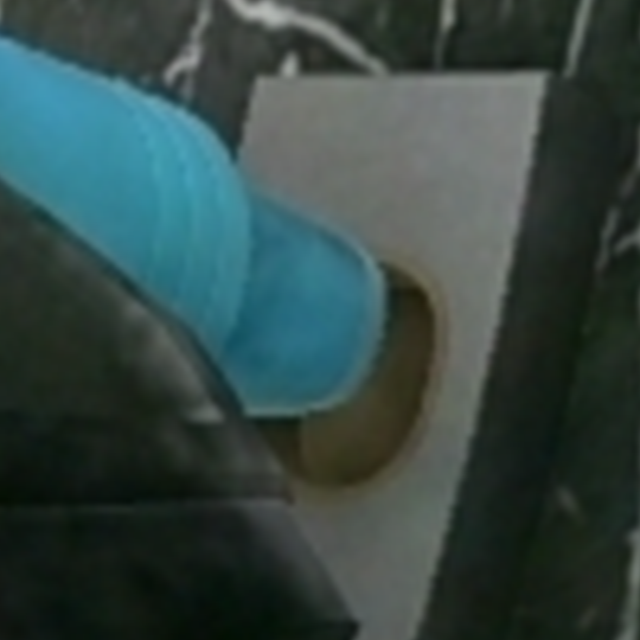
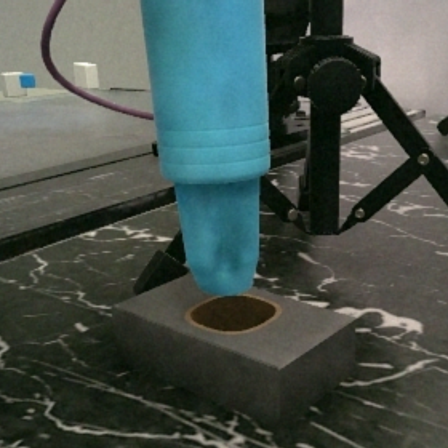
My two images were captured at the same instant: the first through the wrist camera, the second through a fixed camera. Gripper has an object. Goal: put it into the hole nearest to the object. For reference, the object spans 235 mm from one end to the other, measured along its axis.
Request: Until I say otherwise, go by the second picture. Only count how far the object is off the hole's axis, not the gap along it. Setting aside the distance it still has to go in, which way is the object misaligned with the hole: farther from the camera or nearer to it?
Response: Nearer
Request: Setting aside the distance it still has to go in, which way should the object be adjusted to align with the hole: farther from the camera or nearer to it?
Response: Farther
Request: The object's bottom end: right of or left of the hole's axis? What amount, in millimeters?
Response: Left, 2.2 mm
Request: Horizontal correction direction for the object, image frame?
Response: right
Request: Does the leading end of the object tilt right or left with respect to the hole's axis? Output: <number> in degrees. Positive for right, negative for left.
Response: 1.6
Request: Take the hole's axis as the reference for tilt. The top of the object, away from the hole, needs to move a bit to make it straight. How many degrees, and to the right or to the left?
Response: 1.6° to the right
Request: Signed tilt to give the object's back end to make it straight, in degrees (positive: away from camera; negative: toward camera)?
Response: -3.0°
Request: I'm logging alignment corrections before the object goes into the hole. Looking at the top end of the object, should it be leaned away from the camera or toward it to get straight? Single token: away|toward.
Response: toward
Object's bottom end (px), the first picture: [330, 329]
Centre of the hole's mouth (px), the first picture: [328, 371]
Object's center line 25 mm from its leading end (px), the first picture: [186, 291]
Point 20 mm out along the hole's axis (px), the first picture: [228, 337]
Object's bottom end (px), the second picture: [225, 288]
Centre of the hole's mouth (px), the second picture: [233, 312]
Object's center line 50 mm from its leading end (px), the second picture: [212, 122]
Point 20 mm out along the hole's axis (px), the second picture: [231, 255]
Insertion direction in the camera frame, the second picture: [0.01, 0.91, 0.41]
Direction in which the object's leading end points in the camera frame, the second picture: [0.04, 0.93, 0.37]
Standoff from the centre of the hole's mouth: 11.7 mm
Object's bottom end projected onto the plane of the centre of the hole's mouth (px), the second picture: [227, 322]
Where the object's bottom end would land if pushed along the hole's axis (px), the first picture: [385, 349]
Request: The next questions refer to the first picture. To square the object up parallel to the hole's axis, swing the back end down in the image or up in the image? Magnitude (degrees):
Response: Up, 3.4 degrees
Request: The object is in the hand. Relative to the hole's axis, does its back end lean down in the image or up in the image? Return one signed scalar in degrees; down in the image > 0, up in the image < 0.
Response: 3.4
